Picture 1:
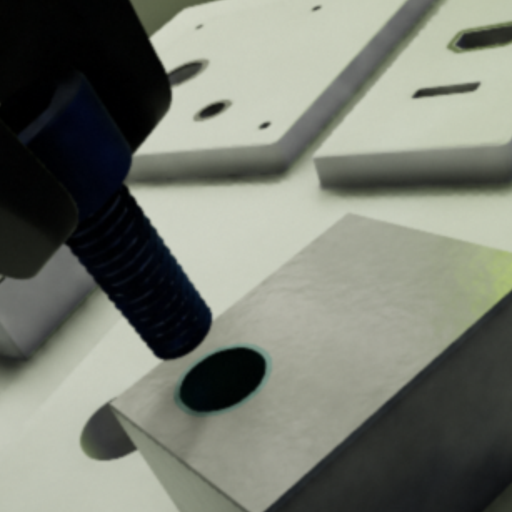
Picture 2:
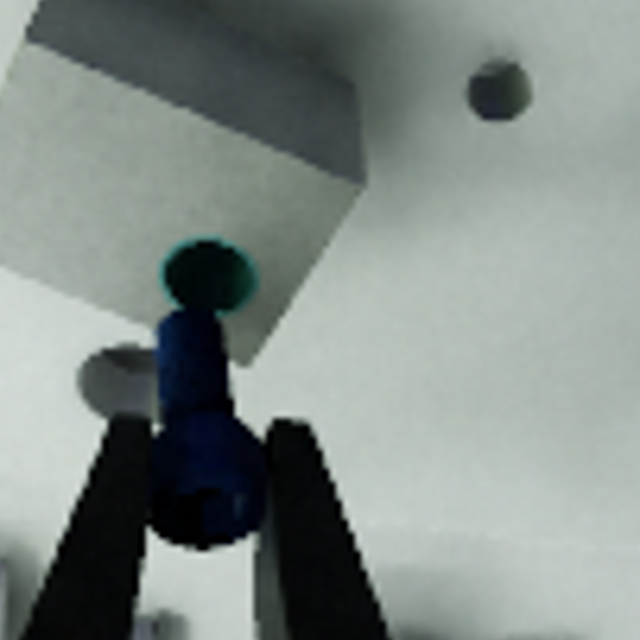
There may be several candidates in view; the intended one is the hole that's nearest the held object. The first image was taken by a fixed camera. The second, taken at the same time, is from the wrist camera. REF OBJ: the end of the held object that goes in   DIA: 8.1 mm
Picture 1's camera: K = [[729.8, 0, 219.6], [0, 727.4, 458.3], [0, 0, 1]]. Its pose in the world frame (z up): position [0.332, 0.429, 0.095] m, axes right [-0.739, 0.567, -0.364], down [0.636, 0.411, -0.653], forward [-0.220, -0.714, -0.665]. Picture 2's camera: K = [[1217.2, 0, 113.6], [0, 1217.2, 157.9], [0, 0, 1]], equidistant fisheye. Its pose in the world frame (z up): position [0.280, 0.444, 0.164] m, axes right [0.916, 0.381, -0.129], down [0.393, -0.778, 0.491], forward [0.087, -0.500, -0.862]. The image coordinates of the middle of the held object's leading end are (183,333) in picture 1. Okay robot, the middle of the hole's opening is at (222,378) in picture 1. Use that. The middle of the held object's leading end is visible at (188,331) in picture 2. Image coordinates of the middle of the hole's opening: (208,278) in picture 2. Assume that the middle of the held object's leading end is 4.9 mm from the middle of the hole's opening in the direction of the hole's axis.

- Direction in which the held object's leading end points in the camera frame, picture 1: [0.45, 0.54, 0.71]
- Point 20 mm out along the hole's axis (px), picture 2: (195,387)
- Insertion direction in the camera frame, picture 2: [0.13, -0.49, 0.86]
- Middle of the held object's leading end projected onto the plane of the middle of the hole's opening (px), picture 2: (192,306)
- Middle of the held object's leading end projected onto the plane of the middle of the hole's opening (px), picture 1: (199,365)

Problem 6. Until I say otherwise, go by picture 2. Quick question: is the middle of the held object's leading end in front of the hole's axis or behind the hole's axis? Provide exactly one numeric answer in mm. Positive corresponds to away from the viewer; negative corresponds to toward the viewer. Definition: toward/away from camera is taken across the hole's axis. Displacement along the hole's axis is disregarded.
4.4

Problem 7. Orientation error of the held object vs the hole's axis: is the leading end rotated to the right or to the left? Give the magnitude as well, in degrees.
Left, 9°

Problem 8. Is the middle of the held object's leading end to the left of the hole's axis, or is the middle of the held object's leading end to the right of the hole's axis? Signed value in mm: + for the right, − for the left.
-1.5

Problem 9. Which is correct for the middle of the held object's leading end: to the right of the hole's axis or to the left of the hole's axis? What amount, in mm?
Left, 1.5 mm

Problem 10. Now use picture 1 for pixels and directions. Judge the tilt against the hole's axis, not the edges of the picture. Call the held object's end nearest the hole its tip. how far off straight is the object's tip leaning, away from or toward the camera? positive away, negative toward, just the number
+5°

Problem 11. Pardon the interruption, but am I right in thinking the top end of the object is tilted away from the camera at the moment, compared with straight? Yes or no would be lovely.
No
